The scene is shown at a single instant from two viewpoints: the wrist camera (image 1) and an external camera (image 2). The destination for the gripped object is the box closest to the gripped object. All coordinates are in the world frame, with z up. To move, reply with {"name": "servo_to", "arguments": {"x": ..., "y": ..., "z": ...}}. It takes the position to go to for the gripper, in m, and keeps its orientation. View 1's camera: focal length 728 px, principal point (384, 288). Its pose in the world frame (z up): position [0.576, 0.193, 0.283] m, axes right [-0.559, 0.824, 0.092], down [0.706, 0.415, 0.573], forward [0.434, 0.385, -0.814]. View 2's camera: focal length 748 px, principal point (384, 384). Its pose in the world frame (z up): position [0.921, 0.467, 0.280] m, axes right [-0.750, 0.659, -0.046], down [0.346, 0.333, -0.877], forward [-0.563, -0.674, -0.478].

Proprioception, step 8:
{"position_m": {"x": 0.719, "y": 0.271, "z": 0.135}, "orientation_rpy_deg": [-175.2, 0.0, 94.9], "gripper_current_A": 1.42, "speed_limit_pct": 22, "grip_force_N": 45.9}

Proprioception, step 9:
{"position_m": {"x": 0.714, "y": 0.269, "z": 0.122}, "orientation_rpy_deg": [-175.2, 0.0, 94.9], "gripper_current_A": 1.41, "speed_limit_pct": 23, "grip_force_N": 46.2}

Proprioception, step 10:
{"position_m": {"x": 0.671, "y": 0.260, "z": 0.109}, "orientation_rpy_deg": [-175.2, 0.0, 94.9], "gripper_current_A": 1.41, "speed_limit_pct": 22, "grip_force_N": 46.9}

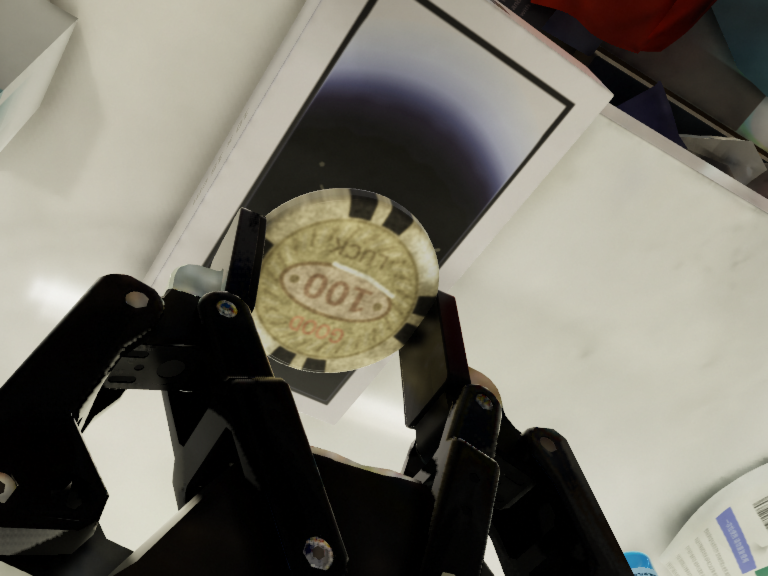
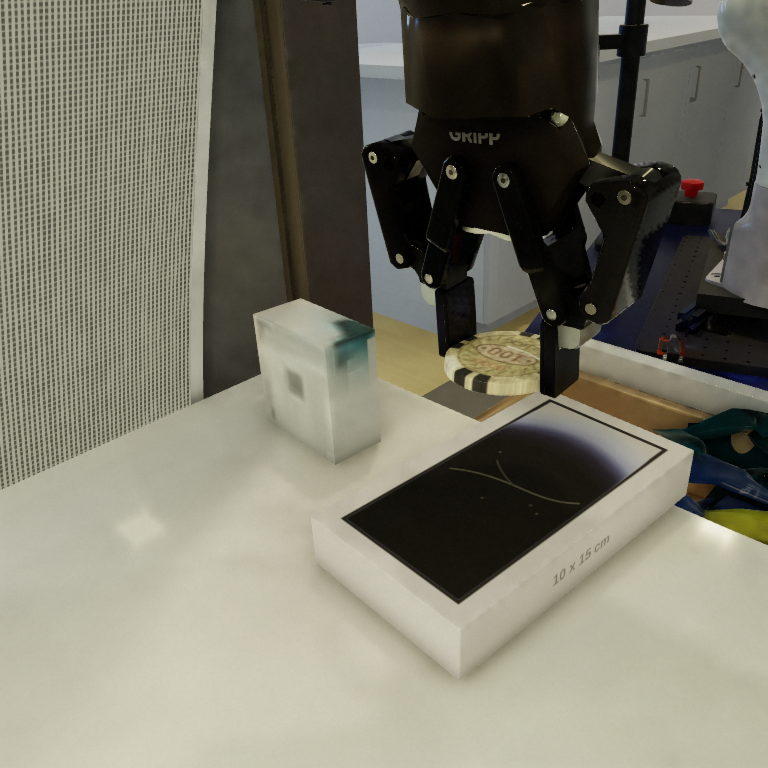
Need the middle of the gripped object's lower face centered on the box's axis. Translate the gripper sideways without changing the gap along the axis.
{"name": "servo_to", "arguments": {"x": 0.680, "y": 0.274, "z": 0.109}}
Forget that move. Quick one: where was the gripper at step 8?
{"x": 0.719, "y": 0.271, "z": 0.135}
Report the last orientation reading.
[-175.2, 0.0, 94.9]
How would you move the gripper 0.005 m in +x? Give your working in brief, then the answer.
Now at {"x": 0.671, "y": 0.260, "z": 0.109}
Move by {"x": 0.005, "y": 0.000, "z": 0.000}
x: 0.671 + 0.005 = 0.676
y: 0.260 + 0.000 = 0.260
z: 0.109 + 0.000 = 0.109
Final answer: {"name": "servo_to", "arguments": {"x": 0.676, "y": 0.260, "z": 0.109}}
